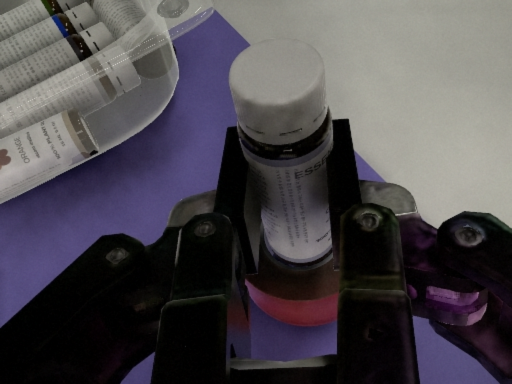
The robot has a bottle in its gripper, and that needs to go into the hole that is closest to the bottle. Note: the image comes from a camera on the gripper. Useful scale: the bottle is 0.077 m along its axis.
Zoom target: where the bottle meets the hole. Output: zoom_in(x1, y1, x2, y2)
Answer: zoom_in(150, 30, 450, 330)
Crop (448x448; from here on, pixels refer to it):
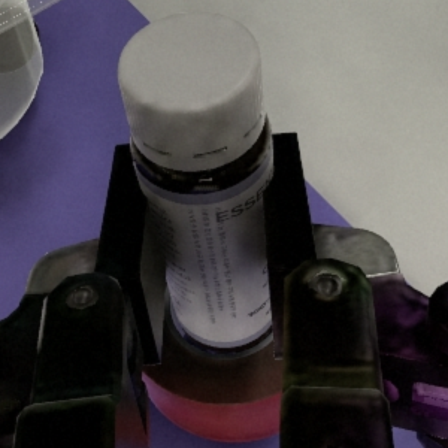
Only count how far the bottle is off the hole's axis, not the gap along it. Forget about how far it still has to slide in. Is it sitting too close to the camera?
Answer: Yes
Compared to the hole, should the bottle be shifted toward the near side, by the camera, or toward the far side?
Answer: Toward the far side, 2.9 mm.
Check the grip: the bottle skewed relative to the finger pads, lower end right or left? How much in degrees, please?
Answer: 0°
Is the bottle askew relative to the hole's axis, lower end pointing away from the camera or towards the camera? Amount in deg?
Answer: Towards, 1°
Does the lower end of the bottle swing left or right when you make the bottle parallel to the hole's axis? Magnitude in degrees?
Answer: 0°
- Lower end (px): (227,308)
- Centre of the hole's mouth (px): (226,300)
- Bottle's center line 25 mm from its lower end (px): (218,249)
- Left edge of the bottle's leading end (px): (177,316)
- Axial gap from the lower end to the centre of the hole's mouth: 1.5 mm
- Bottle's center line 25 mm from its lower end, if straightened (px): (218,250)
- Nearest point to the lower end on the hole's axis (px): (226,297)
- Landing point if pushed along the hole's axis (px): (228,311)
